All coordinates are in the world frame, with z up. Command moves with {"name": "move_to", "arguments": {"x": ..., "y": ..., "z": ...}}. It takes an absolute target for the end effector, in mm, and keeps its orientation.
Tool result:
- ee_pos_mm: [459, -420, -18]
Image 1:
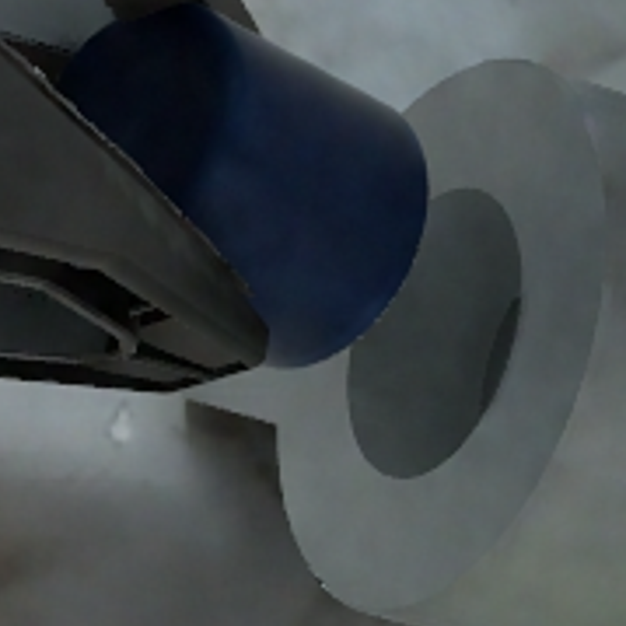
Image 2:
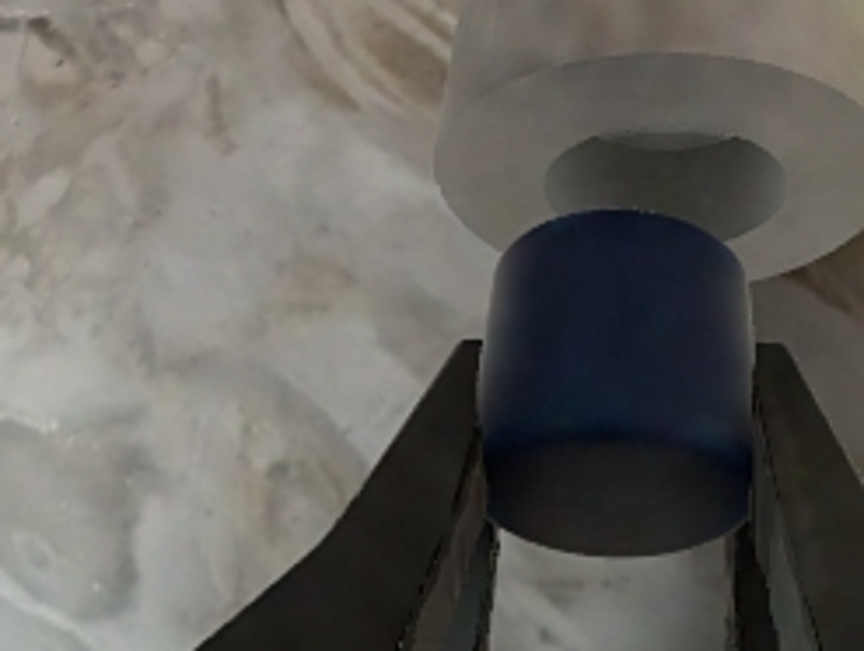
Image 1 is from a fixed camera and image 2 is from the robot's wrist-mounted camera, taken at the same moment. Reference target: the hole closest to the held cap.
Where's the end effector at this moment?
[459, -420, -18]
